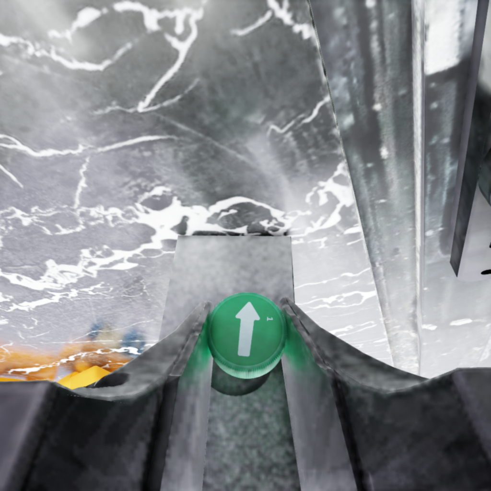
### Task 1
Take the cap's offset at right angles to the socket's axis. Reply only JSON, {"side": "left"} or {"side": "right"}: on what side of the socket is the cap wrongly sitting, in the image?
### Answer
{"side": "right"}
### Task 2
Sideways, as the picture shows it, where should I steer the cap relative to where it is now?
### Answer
Further left
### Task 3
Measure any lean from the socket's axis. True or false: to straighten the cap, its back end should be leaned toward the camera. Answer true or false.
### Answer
false
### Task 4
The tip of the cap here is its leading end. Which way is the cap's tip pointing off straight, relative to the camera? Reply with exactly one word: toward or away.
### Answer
away
